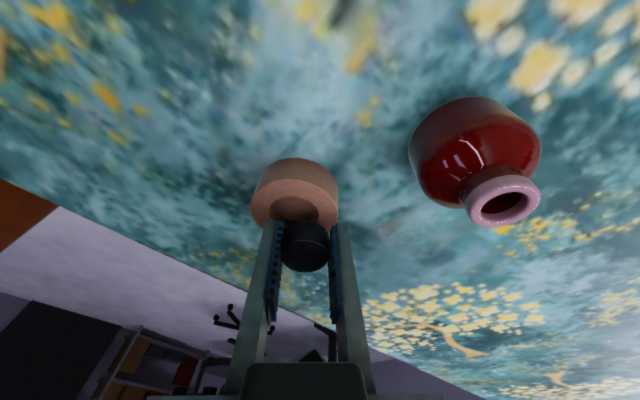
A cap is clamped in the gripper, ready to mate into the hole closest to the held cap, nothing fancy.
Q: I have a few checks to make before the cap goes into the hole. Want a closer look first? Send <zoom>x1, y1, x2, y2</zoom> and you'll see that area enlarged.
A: <zoom>230, 170, 360, 300</zoom>
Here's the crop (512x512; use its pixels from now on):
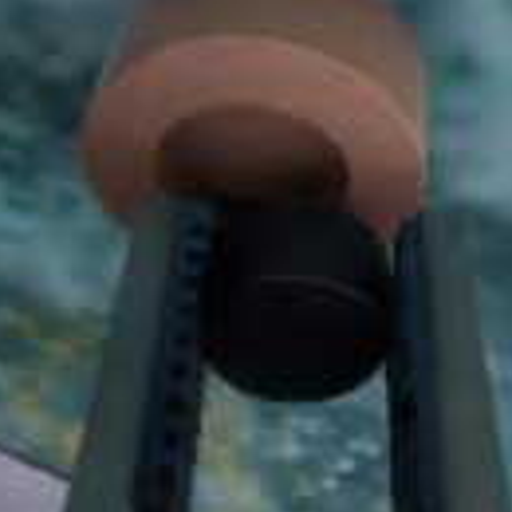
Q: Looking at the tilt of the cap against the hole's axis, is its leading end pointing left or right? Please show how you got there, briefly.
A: Leading end at (298, 269)
10 mm back along its center line: (296, 322)
If it were straight, that would be at (290, 328)
The difference has a component of 5.2 px right
At about 7.5 px/mm, that's 5.2 / 7.5 = 0.7 mm
Its tail end leans asin(0.7 / 10) = 4° that way, so its leading end points left
So: Left
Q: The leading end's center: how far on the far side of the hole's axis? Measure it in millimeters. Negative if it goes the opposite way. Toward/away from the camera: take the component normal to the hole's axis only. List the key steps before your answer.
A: Leading end at (298, 269), hole at (251, 177)
Gap along the axis ≈ 12.0 mm
Pushed straight in, it lands at (306, 206)
Its miss has a component of 20.5 px farther from the camera
Scale that way ≈ 4.54 px/mm
Offset = 20.5 / 4.54 = 4.5 mm
So: +4.5
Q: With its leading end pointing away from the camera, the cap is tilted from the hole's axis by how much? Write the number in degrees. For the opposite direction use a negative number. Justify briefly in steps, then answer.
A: If it were straight, the cap would be seen about 52° from end-on
It's seen about 44° from end-on
Its tail end leans 52 - 44 = 8° closer to the camera, so its leading end points farther from the camera
So: +8
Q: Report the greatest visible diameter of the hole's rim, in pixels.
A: 198 px
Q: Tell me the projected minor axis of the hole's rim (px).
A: 135 px
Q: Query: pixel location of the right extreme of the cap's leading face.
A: (388, 279)
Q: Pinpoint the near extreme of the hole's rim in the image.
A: (261, 104)
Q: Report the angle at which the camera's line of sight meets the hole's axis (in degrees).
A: 47°
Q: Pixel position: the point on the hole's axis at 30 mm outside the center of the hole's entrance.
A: (216, 351)
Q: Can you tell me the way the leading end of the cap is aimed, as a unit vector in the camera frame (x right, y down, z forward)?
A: [-0.03, -0.57, 0.82]
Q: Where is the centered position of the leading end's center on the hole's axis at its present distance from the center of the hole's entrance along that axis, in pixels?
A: (239, 239)
